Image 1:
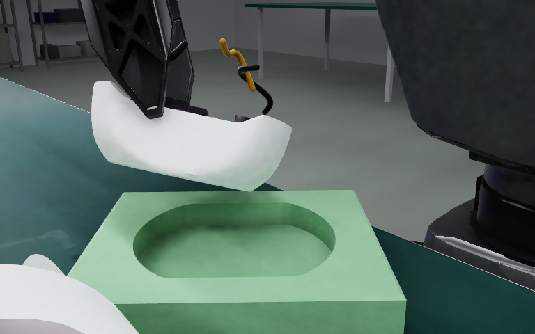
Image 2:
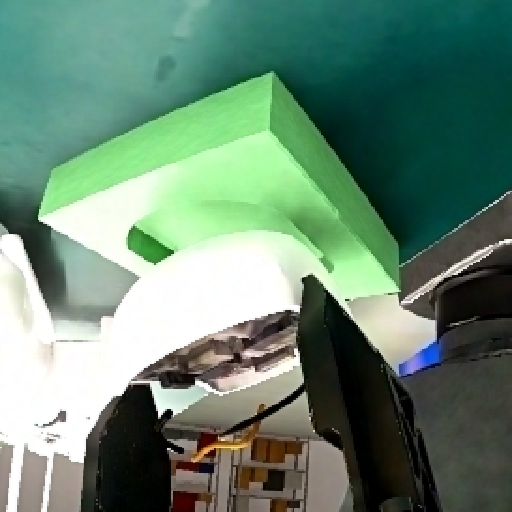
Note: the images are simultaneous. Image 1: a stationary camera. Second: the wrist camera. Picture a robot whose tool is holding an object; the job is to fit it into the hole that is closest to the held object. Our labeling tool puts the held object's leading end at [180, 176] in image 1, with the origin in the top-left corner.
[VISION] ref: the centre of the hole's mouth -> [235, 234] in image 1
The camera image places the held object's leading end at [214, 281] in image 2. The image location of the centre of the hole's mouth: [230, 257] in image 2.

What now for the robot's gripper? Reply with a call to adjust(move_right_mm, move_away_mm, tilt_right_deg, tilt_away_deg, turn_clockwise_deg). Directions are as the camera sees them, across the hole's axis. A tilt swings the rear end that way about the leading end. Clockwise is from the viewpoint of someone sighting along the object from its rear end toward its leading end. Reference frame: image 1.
adjust(21.1, -13.4, -15, -19, 0)
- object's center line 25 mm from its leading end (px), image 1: [193, 118]
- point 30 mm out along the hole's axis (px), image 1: [233, 164]
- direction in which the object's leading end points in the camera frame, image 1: [-0.21, 0.98, -0.04]
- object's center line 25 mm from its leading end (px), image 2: [240, 350]
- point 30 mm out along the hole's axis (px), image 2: [223, 330]
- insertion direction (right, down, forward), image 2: [0.08, -0.95, 0.31]
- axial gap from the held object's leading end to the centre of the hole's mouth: 21.4 mm
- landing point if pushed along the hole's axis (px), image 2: [221, 224]
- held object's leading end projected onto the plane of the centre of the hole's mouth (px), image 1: [183, 224]

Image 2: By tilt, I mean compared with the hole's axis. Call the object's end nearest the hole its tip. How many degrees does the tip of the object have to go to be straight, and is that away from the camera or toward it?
2°, toward the camera

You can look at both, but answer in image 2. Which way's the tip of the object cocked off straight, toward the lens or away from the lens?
Away
